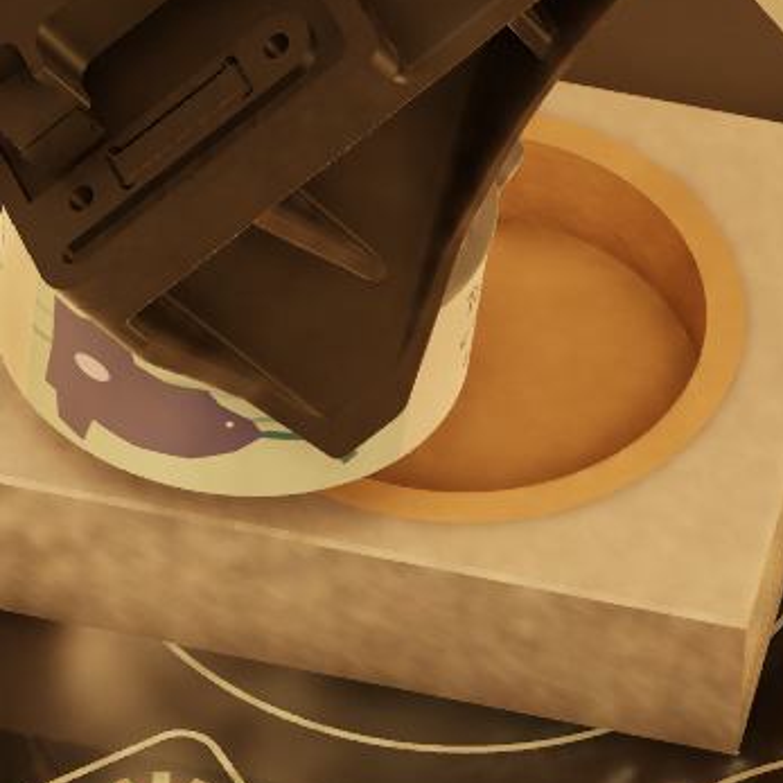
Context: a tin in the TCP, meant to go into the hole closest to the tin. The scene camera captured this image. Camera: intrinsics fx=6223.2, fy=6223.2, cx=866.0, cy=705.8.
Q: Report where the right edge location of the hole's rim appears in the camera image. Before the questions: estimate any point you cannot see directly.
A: (706, 308)

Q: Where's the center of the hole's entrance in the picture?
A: (461, 307)

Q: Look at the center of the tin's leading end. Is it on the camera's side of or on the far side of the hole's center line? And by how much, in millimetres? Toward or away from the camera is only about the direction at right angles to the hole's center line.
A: camera's side, 11.4 mm

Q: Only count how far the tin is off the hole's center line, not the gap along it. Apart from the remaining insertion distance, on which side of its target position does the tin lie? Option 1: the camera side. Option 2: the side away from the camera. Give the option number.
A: 1

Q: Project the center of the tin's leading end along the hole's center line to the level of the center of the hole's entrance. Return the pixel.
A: (233, 368)

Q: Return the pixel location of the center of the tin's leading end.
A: (232, 325)

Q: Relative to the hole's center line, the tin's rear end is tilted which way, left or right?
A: right

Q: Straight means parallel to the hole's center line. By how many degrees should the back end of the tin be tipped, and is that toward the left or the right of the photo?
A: 6°, toward the left.

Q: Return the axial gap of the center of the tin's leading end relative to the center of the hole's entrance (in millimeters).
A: 8.6 mm

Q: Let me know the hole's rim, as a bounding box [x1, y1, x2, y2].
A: [214, 131, 706, 492]

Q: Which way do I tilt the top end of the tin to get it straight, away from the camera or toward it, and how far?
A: Toward the camera, 3 degrees

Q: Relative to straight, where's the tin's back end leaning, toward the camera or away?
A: It's leaning away from the camera.

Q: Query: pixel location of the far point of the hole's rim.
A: (458, 131)
